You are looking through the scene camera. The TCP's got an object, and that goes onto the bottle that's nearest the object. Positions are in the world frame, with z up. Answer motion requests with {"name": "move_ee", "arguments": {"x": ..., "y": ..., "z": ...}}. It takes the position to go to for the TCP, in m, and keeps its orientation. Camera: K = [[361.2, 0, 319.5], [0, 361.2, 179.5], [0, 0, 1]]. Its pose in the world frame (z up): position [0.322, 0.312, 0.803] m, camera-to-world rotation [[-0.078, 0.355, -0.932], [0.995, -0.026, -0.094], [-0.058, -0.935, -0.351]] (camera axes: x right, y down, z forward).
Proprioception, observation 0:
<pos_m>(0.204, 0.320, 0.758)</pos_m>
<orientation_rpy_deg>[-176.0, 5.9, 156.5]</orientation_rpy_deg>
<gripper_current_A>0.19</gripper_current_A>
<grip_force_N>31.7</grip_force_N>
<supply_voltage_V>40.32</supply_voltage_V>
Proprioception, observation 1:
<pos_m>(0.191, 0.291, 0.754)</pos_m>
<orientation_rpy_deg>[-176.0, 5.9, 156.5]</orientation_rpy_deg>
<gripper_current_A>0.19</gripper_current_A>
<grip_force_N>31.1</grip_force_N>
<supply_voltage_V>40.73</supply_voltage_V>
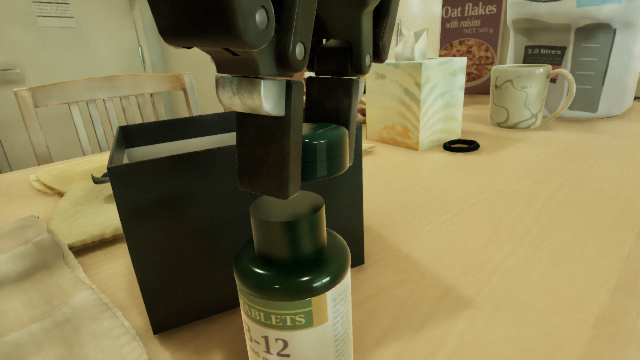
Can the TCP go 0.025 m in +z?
{"name": "move_ee", "arguments": {"x": 0.191, "y": 0.291, "z": 0.779}}

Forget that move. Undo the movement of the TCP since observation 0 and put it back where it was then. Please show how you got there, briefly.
Now at (0.191, 0.291, 0.754)
Move by (0.013, 0.029, 0.004)
x: 0.191 + 0.013 = 0.204
y: 0.291 + 0.029 = 0.320
z: 0.754 + 0.004 = 0.758
Answer: {"name": "move_ee", "arguments": {"x": 0.204, "y": 0.320, "z": 0.758}}

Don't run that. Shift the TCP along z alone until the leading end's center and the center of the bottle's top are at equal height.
{"name": "move_ee", "arguments": {"x": 0.191, "y": 0.291, "z": 0.739}}
